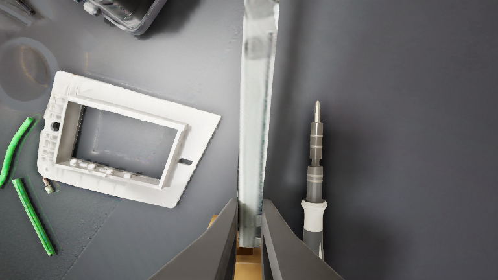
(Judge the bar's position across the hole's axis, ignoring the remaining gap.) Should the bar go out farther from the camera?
Yes
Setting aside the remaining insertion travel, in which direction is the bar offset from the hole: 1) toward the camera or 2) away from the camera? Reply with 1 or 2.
1
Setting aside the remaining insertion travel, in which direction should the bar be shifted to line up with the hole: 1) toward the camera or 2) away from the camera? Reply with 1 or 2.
2
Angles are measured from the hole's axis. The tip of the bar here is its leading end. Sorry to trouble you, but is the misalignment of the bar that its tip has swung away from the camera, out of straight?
Yes
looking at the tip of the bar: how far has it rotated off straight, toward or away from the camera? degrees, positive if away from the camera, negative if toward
+19°
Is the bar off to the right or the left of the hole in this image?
The right
